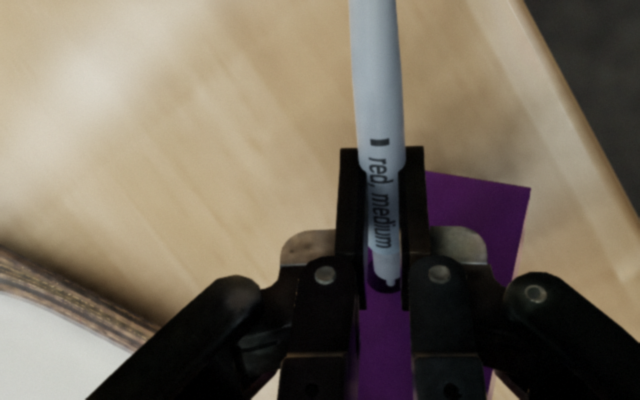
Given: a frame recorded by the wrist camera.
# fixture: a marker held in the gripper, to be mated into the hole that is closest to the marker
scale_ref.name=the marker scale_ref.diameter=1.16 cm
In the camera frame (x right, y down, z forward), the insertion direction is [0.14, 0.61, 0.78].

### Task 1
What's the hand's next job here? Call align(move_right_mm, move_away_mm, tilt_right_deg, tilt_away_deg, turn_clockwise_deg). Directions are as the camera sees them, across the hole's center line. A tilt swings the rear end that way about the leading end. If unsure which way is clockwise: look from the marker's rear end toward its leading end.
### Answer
align(-0.4, 4.1, -2, -3, 0)
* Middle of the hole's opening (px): (388, 273)
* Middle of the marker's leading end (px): (390, 284)
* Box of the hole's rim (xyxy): [365, 254, 411, 293]
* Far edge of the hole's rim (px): (385, 254)
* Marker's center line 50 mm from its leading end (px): (383, 169)
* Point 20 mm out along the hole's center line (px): (383, 235)
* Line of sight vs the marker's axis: 34 degrees
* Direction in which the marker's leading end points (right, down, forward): [0.11, 0.66, 0.75]
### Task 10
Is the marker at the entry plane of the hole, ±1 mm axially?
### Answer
Yes
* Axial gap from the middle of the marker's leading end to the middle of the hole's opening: 0.2 mm
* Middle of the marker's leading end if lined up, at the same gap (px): (388, 273)
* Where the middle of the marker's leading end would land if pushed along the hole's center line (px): (390, 285)
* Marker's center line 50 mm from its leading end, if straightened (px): (378, 179)
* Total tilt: 4 degrees
